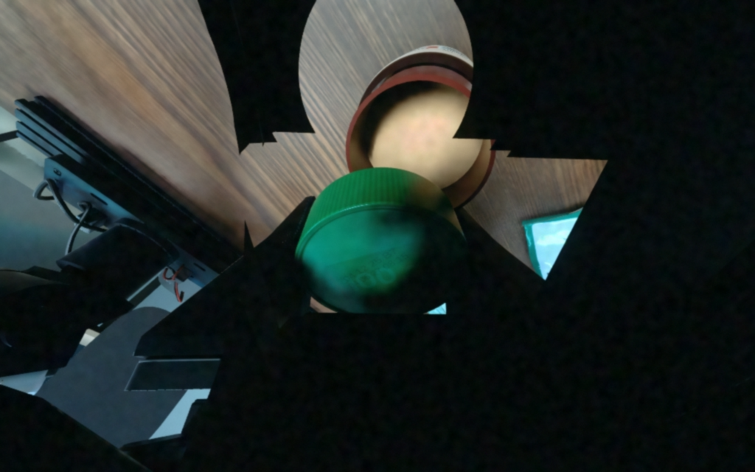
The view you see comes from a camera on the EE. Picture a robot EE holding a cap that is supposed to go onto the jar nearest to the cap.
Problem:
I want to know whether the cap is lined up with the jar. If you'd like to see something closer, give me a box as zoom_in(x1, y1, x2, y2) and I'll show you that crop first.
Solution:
zoom_in(160, 0, 580, 420)
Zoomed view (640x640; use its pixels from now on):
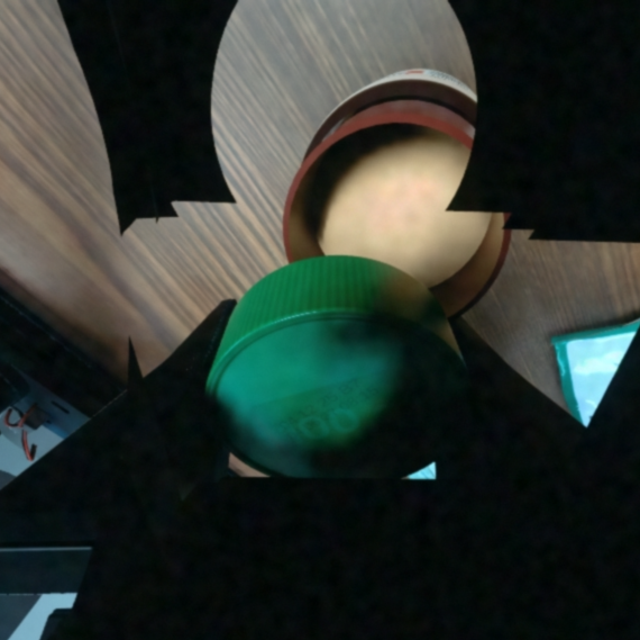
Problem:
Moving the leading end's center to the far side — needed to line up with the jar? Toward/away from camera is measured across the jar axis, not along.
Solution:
no
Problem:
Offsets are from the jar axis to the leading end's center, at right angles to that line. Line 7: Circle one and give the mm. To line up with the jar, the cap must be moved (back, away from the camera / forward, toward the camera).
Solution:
Forward, toward the camera, 33.0 mm
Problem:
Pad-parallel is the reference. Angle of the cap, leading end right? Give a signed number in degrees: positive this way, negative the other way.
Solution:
0
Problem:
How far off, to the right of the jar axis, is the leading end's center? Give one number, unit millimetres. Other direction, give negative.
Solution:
-4.8
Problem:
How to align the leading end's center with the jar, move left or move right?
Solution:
right
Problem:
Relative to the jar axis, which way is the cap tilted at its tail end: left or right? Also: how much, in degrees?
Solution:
right, 12 degrees
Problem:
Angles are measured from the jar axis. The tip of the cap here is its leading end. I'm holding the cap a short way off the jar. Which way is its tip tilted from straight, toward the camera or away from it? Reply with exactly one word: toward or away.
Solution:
away
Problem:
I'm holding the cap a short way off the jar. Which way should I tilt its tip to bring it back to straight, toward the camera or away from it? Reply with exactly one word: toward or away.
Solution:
toward
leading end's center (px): (337, 360)
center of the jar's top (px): (388, 247)
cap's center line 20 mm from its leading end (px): (338, 409)
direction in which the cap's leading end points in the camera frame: [0.01, -0.65, 0.76]
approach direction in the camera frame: [0.22, -0.66, 0.72]
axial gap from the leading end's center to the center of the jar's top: 12.6 mm
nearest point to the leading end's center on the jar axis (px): (382, 270)
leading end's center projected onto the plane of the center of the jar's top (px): (345, 335)
